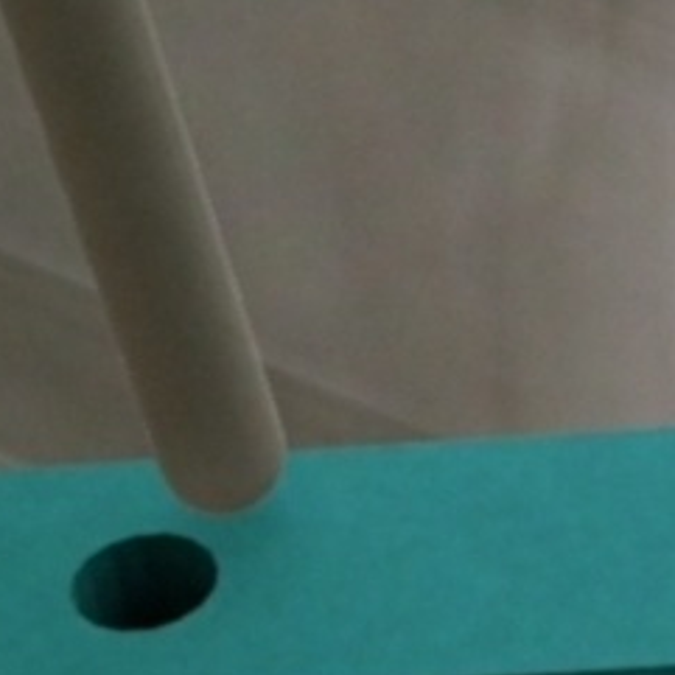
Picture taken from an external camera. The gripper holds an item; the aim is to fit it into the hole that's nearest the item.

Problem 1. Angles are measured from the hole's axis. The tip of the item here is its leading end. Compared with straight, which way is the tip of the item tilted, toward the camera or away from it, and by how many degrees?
Away from the camera, 12.1°
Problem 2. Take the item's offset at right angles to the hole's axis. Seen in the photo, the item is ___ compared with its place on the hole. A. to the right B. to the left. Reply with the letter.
A
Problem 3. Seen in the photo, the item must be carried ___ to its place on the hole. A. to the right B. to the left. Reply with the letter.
B
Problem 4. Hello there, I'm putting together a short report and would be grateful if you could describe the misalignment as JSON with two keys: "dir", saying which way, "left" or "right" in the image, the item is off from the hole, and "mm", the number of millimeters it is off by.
{"dir": "right", "mm": 4.4}
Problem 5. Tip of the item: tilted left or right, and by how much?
Right by 4.2°
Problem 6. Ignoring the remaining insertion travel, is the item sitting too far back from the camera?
Yes.
